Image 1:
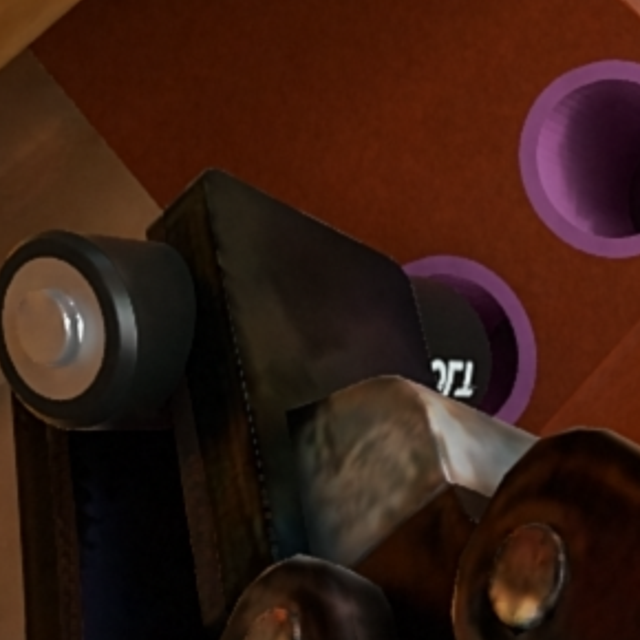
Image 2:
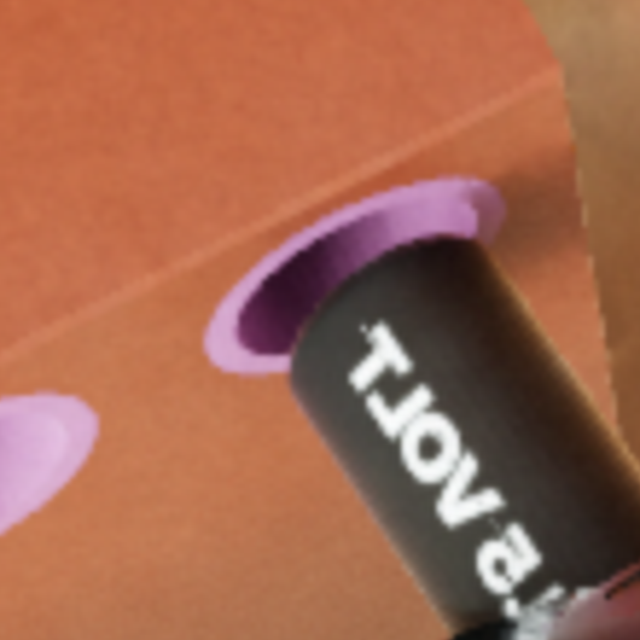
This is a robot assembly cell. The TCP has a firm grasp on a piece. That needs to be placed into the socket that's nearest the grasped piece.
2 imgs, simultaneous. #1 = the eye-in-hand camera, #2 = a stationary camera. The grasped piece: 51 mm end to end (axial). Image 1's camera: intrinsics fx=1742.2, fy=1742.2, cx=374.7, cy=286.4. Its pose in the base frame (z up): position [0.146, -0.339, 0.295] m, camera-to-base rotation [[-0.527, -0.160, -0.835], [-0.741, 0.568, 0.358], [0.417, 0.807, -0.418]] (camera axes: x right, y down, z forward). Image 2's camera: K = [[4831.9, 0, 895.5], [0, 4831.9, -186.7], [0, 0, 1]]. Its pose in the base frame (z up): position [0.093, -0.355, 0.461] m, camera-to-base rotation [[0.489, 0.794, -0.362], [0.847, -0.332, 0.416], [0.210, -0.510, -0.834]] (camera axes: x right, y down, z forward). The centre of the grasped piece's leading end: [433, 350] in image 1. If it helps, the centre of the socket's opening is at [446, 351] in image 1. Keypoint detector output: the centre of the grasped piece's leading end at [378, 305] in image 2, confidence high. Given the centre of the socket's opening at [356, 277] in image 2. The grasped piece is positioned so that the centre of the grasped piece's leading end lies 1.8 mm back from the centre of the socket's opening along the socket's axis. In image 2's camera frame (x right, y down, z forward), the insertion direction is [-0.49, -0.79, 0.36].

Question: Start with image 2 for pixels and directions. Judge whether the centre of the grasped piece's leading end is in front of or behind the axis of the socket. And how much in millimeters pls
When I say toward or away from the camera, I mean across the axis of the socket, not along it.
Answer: 0 mm
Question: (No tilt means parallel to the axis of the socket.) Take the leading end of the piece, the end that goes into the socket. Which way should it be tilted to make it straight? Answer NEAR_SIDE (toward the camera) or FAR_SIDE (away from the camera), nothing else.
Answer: NEAR_SIDE
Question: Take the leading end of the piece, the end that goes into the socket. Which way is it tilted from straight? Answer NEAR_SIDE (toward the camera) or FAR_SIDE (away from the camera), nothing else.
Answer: FAR_SIDE
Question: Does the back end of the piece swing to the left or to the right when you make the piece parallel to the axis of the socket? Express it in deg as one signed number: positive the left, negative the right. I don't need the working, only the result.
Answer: 6
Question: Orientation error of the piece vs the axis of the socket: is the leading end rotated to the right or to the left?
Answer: Left
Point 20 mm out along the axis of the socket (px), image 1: [326, 320]
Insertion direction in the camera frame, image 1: [0.53, 0.16, 0.83]
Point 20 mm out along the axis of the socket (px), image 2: [537, 610]
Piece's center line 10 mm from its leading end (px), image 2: [486, 456]
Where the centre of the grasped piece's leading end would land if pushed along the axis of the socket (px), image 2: [362, 275]
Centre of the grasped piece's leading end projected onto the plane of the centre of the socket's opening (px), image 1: [443, 353]
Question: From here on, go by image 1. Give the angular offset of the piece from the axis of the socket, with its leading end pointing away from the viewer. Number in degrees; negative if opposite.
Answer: -1
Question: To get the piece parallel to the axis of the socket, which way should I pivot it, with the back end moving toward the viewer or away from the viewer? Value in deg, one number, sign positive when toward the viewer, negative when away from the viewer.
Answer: 1
